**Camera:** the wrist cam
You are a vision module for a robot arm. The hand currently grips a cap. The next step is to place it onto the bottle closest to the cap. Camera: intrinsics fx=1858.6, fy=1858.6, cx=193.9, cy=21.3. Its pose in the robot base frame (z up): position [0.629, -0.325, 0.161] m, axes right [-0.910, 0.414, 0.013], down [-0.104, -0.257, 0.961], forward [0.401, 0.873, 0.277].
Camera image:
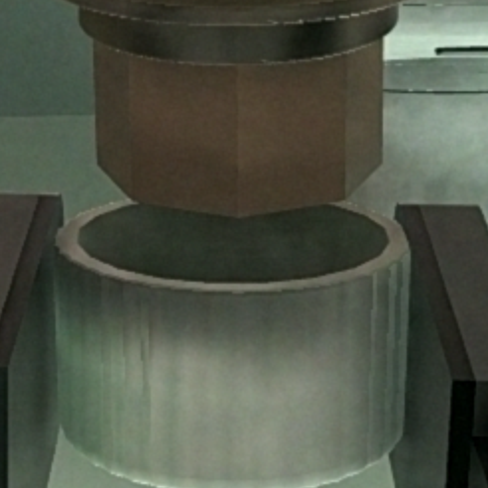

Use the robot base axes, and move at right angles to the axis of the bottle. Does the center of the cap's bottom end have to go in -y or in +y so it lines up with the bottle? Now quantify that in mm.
+y, 6 mm
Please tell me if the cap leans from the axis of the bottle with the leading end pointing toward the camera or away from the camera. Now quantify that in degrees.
away, 6°
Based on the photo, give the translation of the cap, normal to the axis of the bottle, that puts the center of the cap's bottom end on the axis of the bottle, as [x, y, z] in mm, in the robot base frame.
[2.1, 6.4, 0.0]
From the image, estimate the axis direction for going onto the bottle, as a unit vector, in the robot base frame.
[0.00, 0.00, -1.00]
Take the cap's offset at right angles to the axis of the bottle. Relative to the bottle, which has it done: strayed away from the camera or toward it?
toward
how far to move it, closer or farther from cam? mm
farther, 7 mm
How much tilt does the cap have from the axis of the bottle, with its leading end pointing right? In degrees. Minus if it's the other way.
+1
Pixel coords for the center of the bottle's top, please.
(239, 164)
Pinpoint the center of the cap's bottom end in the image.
(232, 235)
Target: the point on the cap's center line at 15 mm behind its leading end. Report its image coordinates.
(232, 413)
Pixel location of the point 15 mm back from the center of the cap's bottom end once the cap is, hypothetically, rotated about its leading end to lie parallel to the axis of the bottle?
(234, 404)
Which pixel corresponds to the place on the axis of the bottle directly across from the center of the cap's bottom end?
(240, 203)
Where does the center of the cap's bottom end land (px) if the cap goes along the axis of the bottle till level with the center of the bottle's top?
(232, 193)
